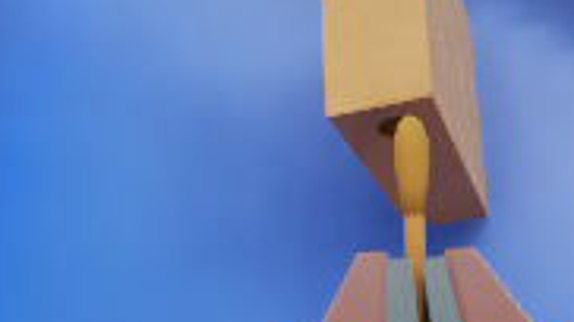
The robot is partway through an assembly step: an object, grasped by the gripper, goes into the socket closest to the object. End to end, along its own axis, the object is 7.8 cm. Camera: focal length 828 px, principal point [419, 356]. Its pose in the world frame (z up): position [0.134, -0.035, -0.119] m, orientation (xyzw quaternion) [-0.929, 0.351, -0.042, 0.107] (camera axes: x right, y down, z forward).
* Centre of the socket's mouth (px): [398, 127]
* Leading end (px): [409, 116]
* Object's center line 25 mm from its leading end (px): [417, 302]
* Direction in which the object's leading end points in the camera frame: [-0.04, -1.00, -0.04]
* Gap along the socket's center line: 3 mm
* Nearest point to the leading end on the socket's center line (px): [400, 147]
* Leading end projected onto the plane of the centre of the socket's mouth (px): [408, 95]
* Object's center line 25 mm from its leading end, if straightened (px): [423, 293]

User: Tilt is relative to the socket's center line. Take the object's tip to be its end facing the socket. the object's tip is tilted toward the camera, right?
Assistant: yes

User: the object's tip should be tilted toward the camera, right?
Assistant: no

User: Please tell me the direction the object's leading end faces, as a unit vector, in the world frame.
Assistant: [0.60, 0.75, 0.27]

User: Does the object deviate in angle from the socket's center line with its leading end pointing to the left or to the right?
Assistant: Right

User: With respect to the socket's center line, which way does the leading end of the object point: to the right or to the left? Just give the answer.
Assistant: Right

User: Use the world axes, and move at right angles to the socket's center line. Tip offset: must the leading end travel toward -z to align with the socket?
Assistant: Yes

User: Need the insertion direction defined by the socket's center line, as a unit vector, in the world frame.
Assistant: [0.61, 0.80, 0.00]

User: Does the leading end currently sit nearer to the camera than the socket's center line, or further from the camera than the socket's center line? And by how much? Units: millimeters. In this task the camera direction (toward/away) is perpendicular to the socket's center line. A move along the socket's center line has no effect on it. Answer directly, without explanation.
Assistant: Nearer, 9 mm

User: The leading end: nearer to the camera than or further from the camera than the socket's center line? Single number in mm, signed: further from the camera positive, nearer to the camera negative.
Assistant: -9
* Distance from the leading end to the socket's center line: 9 mm
